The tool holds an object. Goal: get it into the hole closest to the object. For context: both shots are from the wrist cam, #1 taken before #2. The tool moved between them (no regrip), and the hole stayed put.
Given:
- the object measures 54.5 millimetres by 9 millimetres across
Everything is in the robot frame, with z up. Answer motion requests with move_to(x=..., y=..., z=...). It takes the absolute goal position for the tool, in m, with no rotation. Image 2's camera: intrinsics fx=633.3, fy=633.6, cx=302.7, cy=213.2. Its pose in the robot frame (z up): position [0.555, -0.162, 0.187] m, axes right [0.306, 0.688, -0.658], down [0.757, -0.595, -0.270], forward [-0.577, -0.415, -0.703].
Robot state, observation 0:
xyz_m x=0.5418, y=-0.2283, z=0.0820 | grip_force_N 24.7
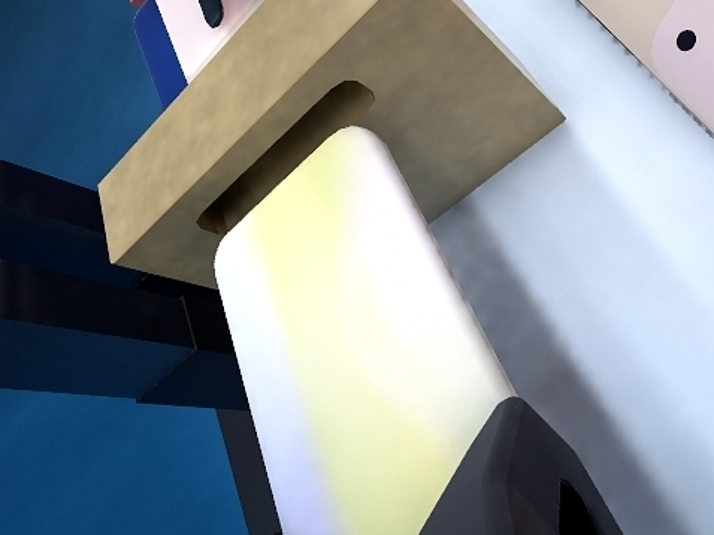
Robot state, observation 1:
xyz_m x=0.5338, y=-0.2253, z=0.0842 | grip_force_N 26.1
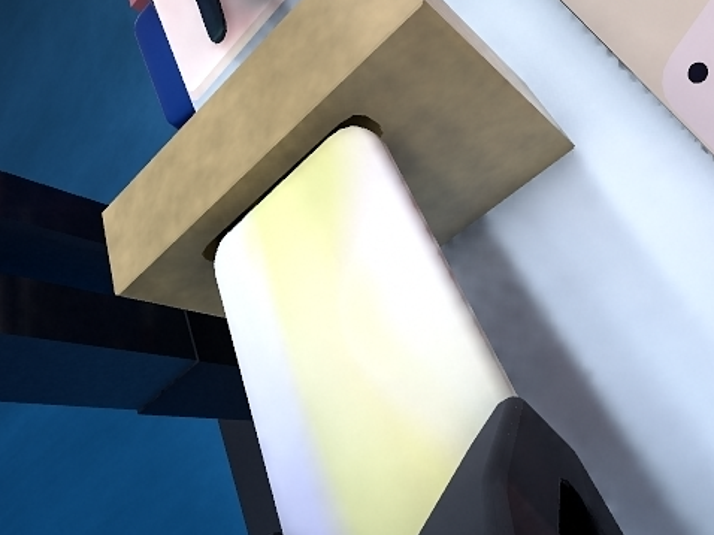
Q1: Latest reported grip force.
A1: 26.1 N
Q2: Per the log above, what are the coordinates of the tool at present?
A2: x=0.5338, y=-0.2253, z=0.0842
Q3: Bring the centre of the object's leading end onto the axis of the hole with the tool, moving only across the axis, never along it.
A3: move_to(x=0.5338, y=-0.2307, z=0.0755)
